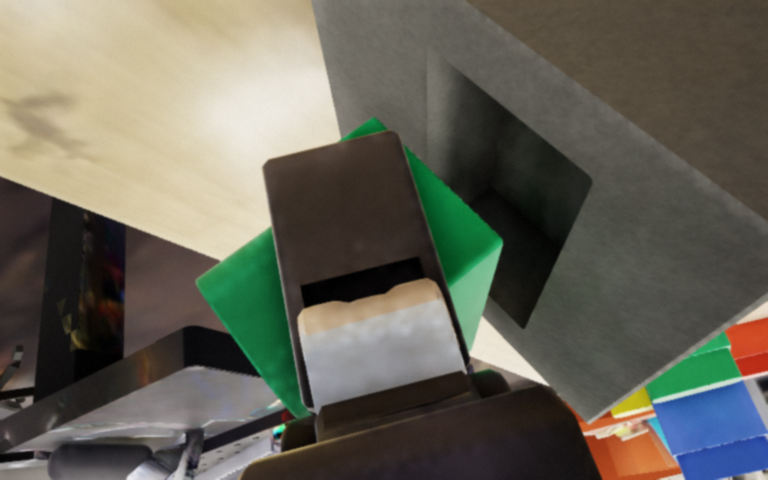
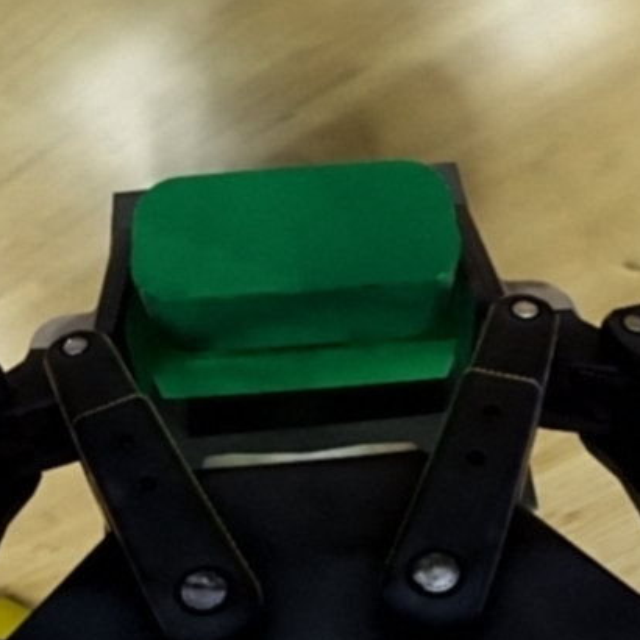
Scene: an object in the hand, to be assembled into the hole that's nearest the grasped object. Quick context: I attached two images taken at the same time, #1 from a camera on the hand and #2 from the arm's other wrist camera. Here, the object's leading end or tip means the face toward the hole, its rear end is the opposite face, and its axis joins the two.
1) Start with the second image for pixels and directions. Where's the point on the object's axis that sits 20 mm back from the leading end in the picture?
(297, 280)
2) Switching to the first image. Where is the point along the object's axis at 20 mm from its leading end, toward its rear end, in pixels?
(355, 315)
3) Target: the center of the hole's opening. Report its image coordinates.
(484, 215)
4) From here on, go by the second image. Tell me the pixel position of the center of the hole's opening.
(313, 355)
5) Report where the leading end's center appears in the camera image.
(300, 326)
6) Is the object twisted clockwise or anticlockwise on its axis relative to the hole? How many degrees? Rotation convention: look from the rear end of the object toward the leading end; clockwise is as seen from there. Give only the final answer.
1 degree clockwise
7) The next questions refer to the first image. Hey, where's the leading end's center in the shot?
(431, 254)
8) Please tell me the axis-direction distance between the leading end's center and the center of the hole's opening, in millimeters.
13.4
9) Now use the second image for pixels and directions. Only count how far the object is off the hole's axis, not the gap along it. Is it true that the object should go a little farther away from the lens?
No
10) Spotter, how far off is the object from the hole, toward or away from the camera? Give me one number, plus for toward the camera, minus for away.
-1.2 mm
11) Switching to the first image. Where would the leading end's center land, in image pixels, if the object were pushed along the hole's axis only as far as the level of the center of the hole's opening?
(478, 217)
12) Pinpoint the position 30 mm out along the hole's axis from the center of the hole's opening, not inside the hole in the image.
(372, 304)
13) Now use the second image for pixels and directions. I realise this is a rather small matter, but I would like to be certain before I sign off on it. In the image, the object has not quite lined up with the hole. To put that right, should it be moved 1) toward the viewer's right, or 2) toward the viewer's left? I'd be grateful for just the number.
1
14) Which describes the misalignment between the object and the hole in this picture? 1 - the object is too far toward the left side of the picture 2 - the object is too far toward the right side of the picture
1
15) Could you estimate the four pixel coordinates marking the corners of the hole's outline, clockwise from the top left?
(173, 304), (438, 279), (464, 410), (175, 438)
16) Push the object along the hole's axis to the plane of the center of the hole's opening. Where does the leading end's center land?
(301, 351)
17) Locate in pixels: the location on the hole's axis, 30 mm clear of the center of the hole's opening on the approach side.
(313, 293)
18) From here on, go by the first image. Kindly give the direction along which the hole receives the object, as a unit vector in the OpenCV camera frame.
[0.77, -0.59, 0.25]
